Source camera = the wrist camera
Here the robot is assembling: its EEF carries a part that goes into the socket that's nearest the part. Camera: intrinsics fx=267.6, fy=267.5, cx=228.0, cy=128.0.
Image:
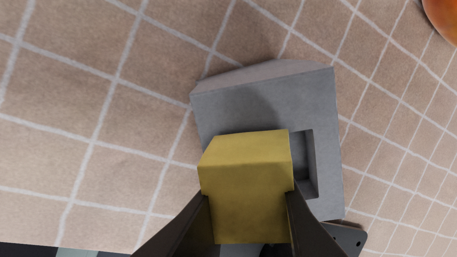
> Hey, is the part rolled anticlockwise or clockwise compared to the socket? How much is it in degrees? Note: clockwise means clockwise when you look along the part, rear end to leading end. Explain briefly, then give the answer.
Across its leading end, its midline runs from (218, 168) to (290, 163)
Matched to the socket, that would run from (218, 170) to (290, 161)
So it's rolled about 4° clockwise
So: clockwise, 4°
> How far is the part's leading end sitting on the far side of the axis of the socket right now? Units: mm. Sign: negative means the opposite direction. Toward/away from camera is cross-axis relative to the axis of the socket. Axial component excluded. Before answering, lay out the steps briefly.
Leading end at (253, 166), socket at (278, 171)
Gap along the axis ≈ 6.4 mm
Pushed straight in, it lands at (253, 160)
Its miss has a component of 15.1 px nearer to the camera
Scale that way ≈ 1.77 px/mm
Offset = 15.1 / 1.77 = 8.5 mm
So: -8.5
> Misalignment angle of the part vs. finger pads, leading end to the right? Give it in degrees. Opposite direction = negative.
-2
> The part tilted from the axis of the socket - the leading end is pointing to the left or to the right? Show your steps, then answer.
Leading end at (253, 166)
30 mm back along its center line: (250, 200)
If it were straight, that would be at (257, 201)
The difference has a component of 6.7 px to the left
At about 2.62 px/mm, that's 6.7 / 2.62 = 2.6 mm
Its rear end leans asin(2.6 / 30) = 5° that way, so its leading end points to the right
So: right
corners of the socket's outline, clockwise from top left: (232, 142), (312, 128), (320, 198), (246, 209)
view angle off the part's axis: 25°
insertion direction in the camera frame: [0.04, -0.31, 0.95]
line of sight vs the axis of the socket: 28°
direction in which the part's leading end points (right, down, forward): [0.13, -0.30, 0.95]
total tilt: 5°
